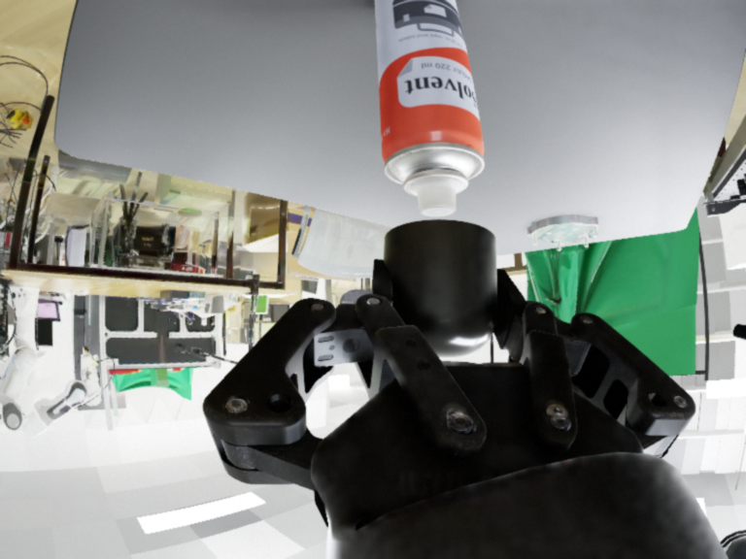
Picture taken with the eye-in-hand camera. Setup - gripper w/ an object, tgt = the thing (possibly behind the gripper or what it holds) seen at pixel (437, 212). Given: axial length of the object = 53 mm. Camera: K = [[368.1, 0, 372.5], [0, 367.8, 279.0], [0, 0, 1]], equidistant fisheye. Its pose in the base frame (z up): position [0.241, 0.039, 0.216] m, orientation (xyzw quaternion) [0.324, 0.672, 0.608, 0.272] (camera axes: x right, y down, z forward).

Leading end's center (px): (440, 241)
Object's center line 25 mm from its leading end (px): (439, 293)
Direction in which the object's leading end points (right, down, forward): [0.06, -0.97, 0.23]
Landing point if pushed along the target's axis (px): (438, 210)
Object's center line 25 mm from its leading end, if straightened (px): (443, 294)
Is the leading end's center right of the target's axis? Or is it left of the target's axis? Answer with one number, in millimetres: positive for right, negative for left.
0.1
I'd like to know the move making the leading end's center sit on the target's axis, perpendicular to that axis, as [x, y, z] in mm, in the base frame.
[2.5, 2.9, 0.0]
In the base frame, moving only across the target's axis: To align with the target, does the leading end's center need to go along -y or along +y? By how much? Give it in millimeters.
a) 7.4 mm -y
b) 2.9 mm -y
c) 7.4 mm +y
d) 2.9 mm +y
d
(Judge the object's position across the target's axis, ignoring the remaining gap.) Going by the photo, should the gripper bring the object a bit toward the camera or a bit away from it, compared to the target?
A bit away from the camera, 3.8 mm.
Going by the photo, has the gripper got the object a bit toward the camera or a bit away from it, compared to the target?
A bit toward the camera, 3.8 mm.
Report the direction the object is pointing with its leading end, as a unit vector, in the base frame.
[0.04, 0.15, -0.99]
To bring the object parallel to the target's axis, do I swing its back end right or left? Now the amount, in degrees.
4 degrees right
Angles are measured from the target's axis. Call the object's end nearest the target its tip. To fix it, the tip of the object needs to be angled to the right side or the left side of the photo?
It needs to be angled to the left side.
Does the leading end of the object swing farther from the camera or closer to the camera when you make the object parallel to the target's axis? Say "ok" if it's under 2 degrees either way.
Closer
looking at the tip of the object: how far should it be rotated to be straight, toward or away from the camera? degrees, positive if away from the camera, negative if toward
-8°
